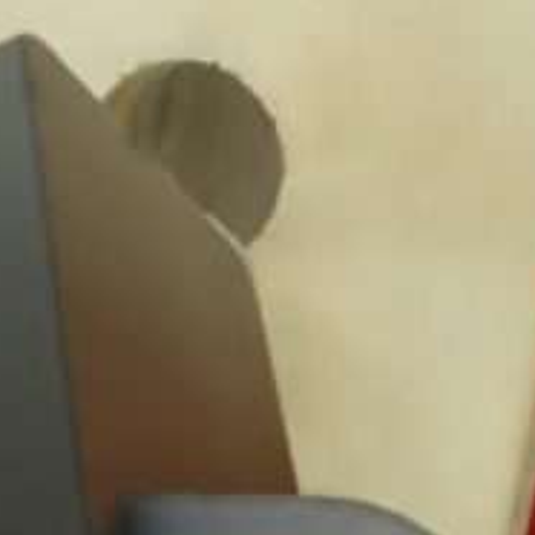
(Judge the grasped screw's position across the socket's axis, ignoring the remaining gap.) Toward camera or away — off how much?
1.8 mm toward the camera.
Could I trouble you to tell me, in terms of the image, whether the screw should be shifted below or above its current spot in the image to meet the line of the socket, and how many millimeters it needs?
Above, 7.9 mm
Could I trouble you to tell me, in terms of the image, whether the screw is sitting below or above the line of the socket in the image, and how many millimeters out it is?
Below, 7.9 mm
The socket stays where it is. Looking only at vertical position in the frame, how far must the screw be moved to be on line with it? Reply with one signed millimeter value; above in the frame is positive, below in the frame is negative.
+7.9 mm
